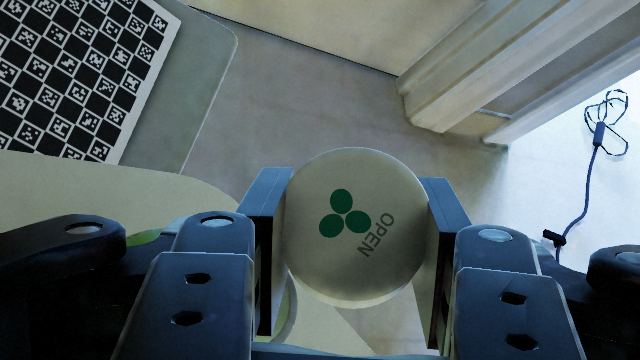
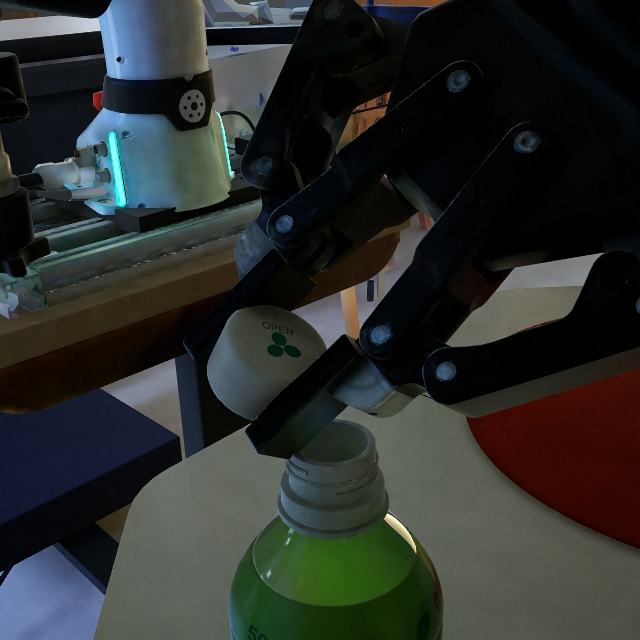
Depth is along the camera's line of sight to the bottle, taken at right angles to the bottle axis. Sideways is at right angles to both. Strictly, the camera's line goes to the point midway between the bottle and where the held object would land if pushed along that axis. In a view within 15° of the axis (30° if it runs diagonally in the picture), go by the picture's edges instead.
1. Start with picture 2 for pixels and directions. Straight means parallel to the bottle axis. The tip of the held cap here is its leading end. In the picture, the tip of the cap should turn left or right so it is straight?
right

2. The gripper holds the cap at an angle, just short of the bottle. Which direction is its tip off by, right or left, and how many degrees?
Left, 24 degrees

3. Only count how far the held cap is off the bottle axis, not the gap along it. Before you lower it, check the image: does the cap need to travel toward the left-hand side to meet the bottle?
No

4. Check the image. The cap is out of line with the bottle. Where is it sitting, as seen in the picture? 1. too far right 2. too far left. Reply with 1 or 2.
2

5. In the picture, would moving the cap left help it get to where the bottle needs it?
No

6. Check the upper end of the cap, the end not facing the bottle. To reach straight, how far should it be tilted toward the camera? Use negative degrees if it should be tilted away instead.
-18°

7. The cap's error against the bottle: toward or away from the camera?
Away

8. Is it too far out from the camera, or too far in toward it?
Too far out from the camera, 5.4 mm.

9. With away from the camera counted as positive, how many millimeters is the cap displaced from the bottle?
5.4 mm
